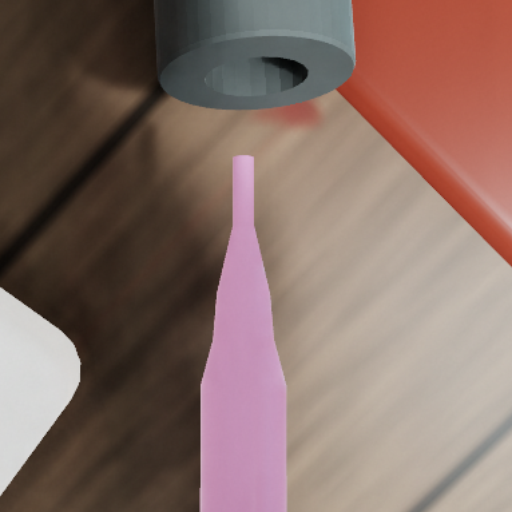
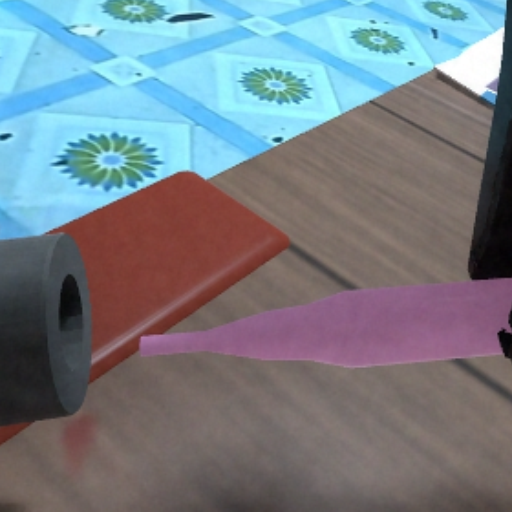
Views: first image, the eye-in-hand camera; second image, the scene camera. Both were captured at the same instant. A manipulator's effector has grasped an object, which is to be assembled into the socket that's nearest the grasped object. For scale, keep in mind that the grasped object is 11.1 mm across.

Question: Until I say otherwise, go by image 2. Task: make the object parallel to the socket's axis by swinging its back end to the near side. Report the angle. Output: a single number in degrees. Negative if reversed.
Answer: -1

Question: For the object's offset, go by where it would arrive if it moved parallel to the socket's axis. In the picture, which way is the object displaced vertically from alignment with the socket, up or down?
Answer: Down

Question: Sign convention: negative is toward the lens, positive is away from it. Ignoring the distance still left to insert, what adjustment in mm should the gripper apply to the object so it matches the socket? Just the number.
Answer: -2.2
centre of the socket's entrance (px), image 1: (256, 77)
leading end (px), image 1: (243, 157)
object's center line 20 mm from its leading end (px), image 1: (243, 308)
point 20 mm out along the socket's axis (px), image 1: (265, 234)
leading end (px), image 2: (141, 346)
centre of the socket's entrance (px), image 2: (71, 321)
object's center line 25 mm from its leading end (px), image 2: (314, 331)
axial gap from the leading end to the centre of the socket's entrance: 8.9 mm
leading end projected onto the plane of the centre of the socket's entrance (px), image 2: (77, 355)
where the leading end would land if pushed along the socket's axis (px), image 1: (239, 92)
